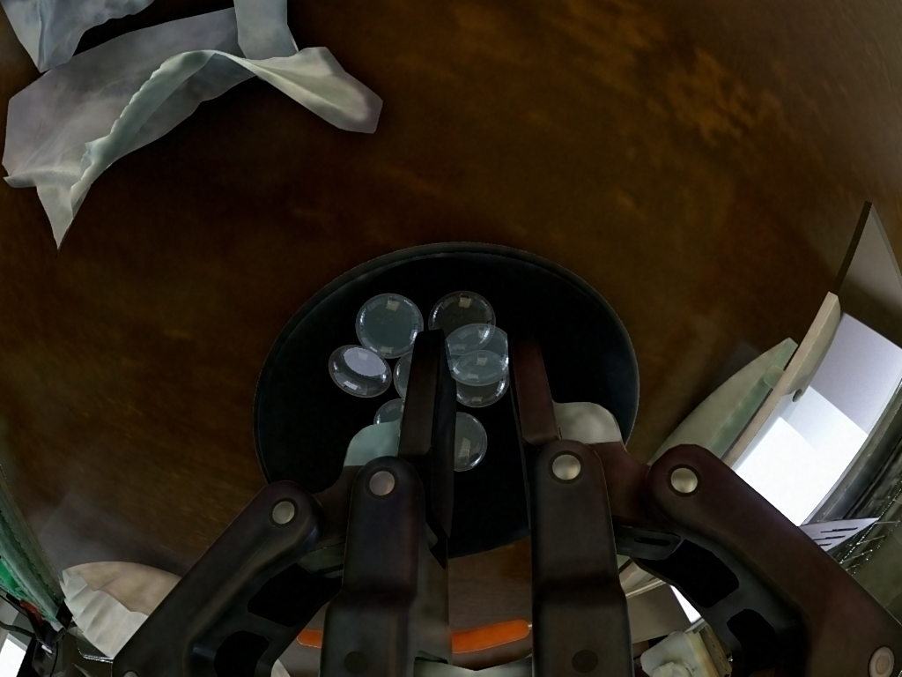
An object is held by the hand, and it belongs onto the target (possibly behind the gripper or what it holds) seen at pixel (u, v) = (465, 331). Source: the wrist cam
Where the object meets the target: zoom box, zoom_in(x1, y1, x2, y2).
zoom_in(390, 290, 520, 420)
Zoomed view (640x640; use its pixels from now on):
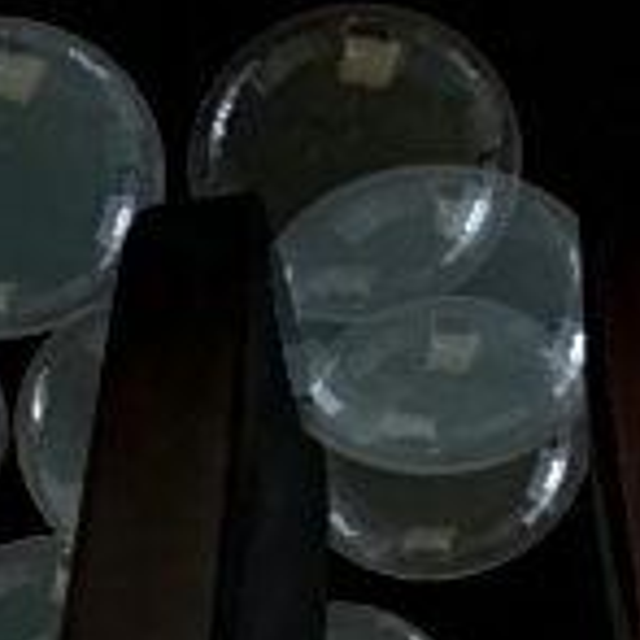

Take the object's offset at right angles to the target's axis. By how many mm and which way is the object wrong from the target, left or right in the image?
1.9 mm right

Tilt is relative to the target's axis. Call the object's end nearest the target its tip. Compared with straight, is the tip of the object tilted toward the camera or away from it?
The tip is tilted 12° toward the camera.

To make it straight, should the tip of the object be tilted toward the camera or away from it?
The tip should be tilted 12° away from the camera.

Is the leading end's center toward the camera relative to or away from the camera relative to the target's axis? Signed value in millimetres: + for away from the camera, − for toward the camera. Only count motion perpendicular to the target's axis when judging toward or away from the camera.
3.2

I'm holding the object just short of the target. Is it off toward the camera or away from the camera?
It's off away from the camera.

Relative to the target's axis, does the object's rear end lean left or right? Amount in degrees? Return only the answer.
Left, 12°

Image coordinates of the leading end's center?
x=434, y=280

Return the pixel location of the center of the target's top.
x=370, y=206

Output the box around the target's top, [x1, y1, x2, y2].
[265, 108, 474, 299]

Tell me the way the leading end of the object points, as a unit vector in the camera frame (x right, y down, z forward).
[0.03, -0.65, 0.76]

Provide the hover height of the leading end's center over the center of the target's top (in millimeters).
4.6 mm

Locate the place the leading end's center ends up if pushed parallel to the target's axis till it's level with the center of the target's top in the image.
x=420, y=243

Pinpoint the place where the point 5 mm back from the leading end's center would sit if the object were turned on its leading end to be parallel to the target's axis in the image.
x=451, y=322
